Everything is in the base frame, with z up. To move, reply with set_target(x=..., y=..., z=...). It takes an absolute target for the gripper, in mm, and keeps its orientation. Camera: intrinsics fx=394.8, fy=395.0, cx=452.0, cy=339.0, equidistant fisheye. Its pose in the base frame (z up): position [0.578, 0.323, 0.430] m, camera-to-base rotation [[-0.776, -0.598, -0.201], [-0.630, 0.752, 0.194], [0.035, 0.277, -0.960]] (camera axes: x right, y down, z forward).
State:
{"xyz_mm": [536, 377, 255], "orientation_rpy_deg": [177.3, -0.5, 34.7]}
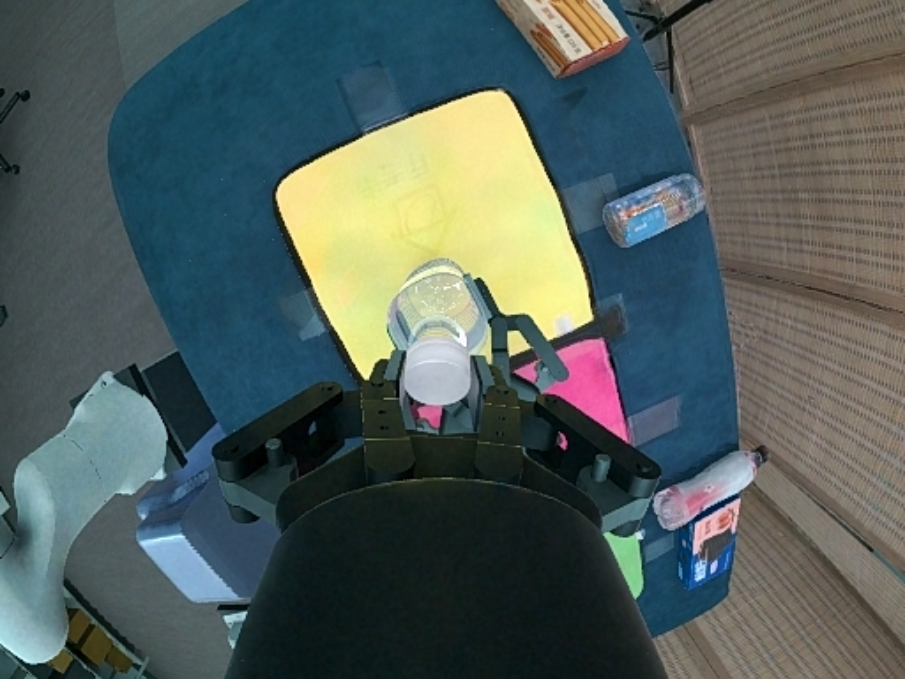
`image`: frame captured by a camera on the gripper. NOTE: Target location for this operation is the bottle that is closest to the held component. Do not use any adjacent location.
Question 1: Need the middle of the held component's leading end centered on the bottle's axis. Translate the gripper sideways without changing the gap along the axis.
set_target(x=538, y=376, z=255)
